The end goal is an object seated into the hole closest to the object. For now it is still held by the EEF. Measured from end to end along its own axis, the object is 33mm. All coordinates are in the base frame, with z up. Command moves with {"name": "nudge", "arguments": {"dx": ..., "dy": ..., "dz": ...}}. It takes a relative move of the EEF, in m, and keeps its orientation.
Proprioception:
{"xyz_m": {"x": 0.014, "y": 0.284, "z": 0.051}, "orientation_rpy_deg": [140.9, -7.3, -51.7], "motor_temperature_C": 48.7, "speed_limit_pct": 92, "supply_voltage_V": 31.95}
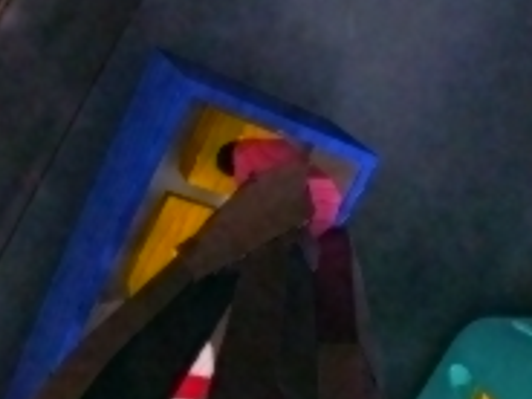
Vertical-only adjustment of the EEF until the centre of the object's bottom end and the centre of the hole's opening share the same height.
{"name": "nudge", "arguments": {"dx": 0.000, "dy": 0.000, "dz": -0.009}}
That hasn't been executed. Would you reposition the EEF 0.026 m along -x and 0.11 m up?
{"name": "nudge", "arguments": {"dx": -0.026, "dy": 0.000, "dz": 0.110}}
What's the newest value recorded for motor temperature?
48.7 C
